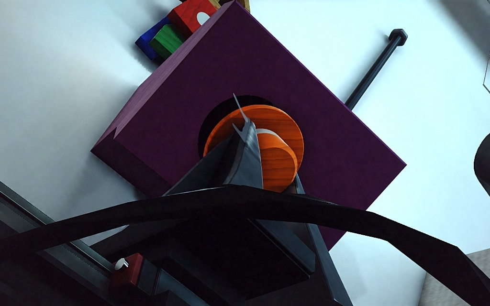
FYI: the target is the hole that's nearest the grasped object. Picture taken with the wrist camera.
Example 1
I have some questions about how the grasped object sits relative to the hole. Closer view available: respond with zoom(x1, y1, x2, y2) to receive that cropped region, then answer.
zoom(120, 50, 290, 220)
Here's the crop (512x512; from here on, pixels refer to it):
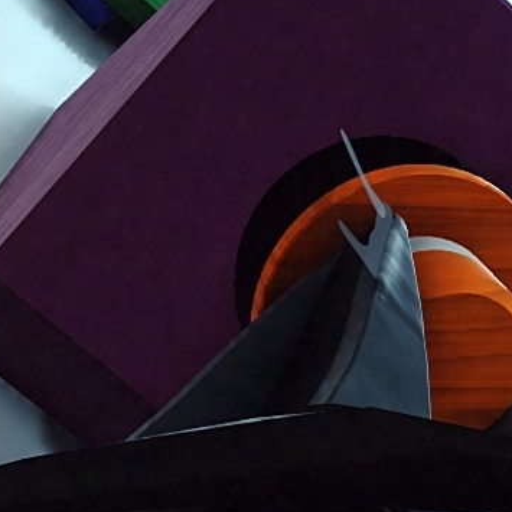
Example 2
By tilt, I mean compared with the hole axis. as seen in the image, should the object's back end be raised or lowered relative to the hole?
it should be raised.
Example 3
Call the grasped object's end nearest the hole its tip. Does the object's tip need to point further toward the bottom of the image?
Yes
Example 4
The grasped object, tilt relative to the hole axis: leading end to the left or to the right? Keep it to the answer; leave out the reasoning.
Left
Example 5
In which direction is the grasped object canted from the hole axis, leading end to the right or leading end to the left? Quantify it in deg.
8 deg left
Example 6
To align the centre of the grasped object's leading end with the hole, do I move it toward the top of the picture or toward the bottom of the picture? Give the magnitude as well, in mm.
0.2 mm down
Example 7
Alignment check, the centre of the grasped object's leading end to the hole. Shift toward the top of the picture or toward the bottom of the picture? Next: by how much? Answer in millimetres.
0.2 mm down
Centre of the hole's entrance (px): x=379, y=280
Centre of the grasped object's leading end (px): x=401, y=311
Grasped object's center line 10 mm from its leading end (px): x=430, y=347
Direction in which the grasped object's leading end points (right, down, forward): [-0.31, -0.40, 0.86]
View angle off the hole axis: 15 deg
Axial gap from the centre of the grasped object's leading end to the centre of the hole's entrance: 19.1 mm
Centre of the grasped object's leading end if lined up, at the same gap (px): x=408, y=312
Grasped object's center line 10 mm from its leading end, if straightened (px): x=418, y=330
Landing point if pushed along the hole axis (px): x=372, y=279
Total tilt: 14 deg
